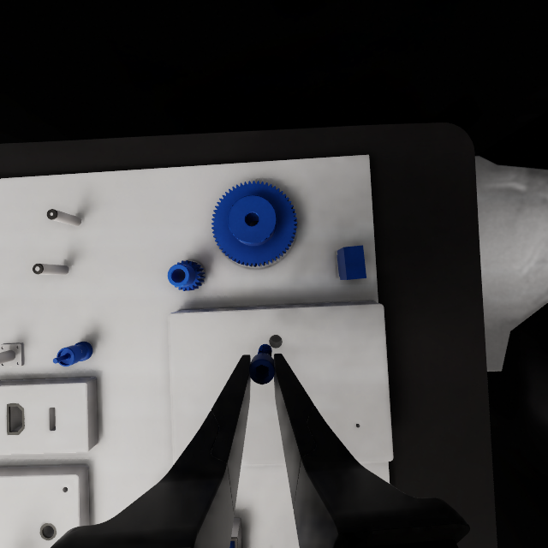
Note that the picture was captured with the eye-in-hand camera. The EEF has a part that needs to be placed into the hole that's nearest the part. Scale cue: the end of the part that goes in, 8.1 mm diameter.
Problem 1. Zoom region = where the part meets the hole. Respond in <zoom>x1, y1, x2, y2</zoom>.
<zoom>220, 300, 320, 400</zoom>
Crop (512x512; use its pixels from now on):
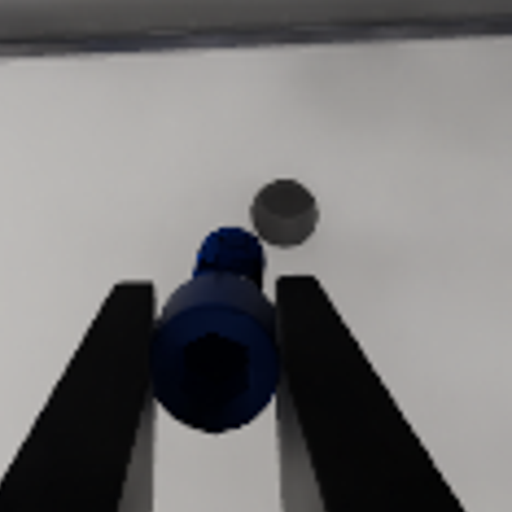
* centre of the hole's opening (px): x=284, y=213
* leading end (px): x=231, y=258
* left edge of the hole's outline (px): x=251, y=208
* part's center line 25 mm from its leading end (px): x=215, y=355
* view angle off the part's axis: 21 degrees
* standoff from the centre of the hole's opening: 16.6 mm
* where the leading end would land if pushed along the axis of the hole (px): x=240, y=219
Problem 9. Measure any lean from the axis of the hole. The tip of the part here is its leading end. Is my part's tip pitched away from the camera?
No.
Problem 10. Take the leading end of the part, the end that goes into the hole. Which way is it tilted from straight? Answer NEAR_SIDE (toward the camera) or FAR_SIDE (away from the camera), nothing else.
NEAR_SIDE
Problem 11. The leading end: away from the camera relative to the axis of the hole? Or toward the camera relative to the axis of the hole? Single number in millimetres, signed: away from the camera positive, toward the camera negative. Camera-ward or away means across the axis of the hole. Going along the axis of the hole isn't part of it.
1.7
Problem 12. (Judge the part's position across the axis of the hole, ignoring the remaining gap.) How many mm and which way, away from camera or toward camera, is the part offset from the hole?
1.7 mm away from the camera.
